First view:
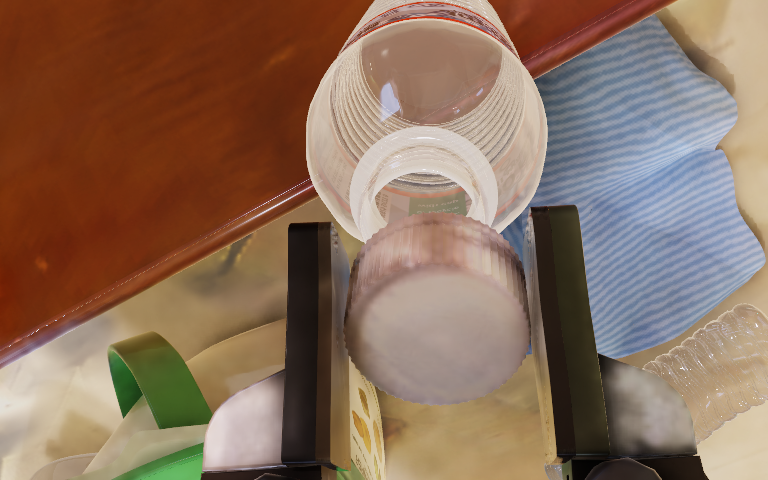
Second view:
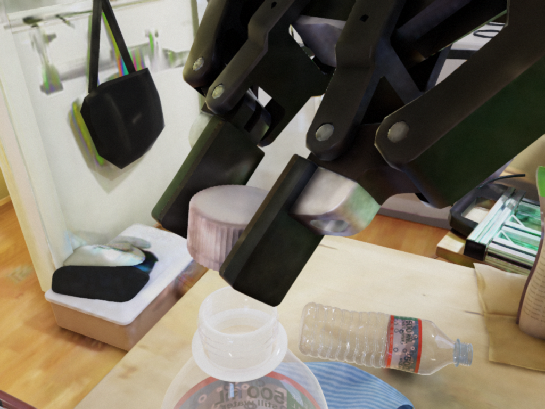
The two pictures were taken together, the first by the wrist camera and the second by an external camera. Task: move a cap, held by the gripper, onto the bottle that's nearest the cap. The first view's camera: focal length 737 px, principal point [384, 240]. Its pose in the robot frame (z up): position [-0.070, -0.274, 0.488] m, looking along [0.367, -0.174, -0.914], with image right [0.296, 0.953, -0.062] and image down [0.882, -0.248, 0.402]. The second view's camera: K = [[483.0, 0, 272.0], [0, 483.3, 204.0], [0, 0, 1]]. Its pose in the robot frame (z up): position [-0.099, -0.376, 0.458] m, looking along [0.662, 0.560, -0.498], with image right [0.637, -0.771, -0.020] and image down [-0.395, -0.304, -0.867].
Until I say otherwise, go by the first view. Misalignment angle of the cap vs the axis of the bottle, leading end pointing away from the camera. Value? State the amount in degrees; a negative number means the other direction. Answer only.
-8
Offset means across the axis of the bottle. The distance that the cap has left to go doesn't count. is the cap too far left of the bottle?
no
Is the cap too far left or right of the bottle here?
right
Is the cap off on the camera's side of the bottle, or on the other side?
the other side
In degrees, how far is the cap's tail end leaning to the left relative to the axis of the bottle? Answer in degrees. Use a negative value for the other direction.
0
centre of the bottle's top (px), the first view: [422, 224]
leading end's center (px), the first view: [436, 285]
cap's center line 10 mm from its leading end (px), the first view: [436, 321]
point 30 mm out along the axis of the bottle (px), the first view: [419, 294]
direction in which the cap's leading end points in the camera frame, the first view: [0.06, -0.53, 0.85]
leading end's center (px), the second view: [237, 247]
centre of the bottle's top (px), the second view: [237, 309]
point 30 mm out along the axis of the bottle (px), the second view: [232, 230]
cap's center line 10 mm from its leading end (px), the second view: [239, 218]
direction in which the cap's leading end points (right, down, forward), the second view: [-0.10, 0.90, 0.43]
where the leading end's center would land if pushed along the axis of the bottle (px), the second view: [240, 301]
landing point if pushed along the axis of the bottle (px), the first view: [436, 236]
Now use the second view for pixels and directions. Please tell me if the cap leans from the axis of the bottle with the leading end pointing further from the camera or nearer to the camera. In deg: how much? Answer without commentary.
nearer, 4°
